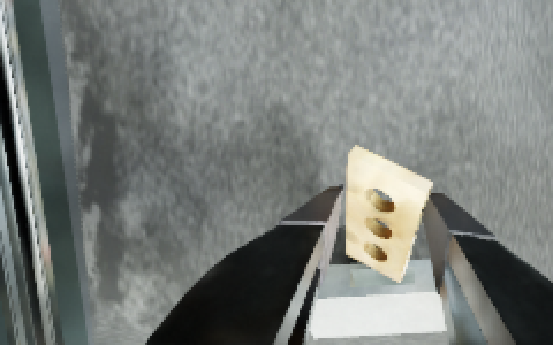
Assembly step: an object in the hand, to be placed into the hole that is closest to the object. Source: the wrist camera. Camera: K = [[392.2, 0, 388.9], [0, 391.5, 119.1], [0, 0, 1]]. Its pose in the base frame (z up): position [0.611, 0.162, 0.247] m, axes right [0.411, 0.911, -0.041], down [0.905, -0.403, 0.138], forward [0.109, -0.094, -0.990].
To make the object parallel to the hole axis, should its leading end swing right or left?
Right
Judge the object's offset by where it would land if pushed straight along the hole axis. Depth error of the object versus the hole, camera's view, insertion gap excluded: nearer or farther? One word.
nearer
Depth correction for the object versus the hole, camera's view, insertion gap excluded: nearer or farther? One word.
farther
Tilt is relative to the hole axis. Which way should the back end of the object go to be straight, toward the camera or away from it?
Away from the camera, by 6°.
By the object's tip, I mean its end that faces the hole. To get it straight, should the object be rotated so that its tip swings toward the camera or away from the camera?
Toward the camera
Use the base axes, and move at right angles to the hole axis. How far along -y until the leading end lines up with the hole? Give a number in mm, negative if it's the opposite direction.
-1.9
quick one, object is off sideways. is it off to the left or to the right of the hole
to the left
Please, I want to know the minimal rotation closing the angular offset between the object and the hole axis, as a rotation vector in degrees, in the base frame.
[5, -5, 9]
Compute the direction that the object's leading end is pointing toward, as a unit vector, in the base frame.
[0.68, -0.44, -0.59]
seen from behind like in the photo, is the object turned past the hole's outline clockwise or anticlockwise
clockwise
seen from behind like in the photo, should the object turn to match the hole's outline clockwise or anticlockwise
anticlockwise
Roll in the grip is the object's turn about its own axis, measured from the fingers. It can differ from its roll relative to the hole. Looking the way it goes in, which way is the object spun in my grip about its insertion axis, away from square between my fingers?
Clockwise
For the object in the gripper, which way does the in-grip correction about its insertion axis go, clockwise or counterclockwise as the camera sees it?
counterclockwise
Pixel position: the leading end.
(374, 263)
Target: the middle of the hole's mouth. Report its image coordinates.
(381, 276)
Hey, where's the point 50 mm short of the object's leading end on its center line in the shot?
(384, 202)
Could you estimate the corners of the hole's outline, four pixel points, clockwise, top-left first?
(350, 270), (413, 266), (414, 283), (349, 287)
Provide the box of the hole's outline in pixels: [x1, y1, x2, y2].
[349, 266, 414, 287]
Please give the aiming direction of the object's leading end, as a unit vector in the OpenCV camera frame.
[-0.10, 0.71, 0.70]
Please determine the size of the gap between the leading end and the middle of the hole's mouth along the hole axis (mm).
23.6 mm
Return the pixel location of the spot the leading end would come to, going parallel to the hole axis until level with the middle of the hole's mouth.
(380, 287)
